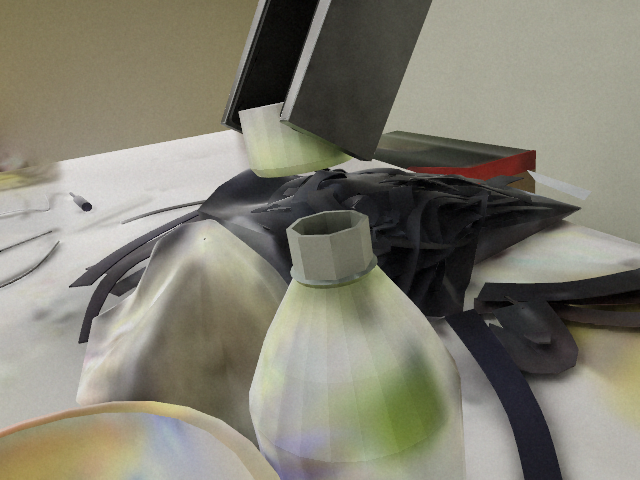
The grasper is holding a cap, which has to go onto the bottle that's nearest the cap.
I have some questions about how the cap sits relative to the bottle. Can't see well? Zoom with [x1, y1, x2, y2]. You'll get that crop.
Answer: [220, 70, 420, 270]
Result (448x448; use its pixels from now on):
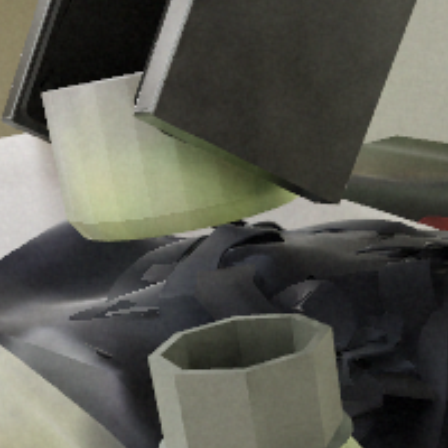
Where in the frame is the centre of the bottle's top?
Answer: (239,341)
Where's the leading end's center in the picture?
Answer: (191,212)
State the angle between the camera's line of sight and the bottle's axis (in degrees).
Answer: 71.8°
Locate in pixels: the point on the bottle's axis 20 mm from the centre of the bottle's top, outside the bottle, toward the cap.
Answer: (215,184)
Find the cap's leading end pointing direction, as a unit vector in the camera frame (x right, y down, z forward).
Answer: [0.18, 0.93, 0.32]
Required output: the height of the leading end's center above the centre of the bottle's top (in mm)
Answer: 18 mm
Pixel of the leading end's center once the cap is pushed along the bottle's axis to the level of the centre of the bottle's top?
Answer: (215,353)
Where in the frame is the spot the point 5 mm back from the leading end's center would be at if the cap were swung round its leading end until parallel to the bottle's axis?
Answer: (184,169)
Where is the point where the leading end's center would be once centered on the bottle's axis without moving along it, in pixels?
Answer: (218,203)
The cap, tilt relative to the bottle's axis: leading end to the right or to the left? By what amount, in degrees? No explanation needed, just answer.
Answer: right, 1.8°
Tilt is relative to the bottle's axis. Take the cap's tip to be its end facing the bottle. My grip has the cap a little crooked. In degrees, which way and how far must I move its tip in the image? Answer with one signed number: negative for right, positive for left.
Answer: 1.8°
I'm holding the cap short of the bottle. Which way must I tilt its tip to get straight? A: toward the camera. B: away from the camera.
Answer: B
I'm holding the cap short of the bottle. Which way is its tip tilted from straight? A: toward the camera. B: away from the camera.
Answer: A
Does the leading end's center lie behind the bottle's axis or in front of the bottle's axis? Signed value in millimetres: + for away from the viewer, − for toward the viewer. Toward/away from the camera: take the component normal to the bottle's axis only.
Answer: -3
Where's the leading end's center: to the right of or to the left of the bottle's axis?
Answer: left
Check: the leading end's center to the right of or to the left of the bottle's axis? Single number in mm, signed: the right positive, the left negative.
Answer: -3
